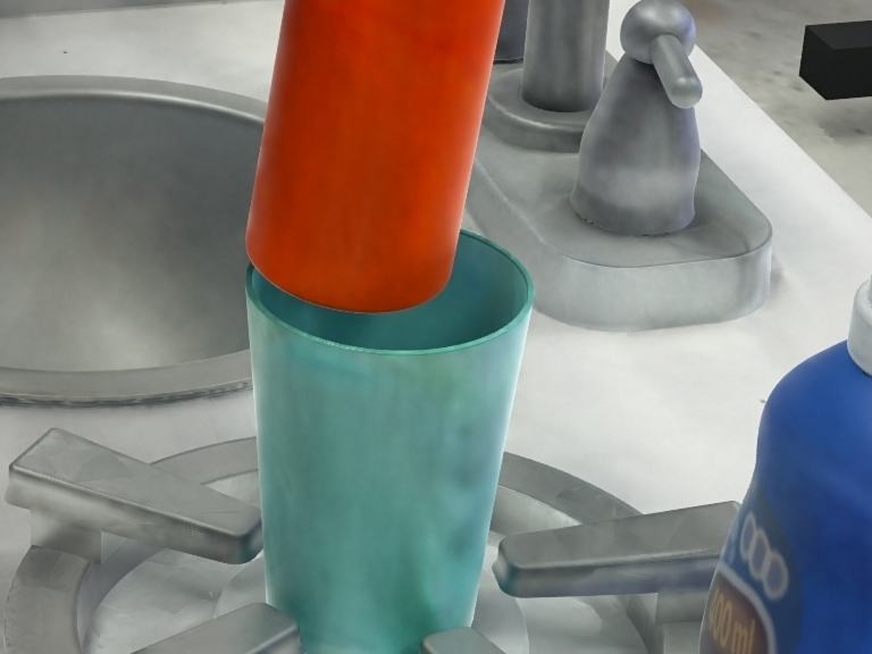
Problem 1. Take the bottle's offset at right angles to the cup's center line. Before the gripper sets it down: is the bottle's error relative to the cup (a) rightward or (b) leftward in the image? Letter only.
b
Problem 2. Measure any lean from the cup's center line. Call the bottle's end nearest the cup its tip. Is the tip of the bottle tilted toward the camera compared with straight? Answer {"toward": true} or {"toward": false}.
{"toward": false}
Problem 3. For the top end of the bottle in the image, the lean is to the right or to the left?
right
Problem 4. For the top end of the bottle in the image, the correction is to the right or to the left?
left
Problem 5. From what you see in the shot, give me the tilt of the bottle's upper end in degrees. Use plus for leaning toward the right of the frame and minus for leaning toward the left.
6°
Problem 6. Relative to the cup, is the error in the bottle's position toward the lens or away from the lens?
Away from the lens
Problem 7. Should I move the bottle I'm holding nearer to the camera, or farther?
I should move it nearer.
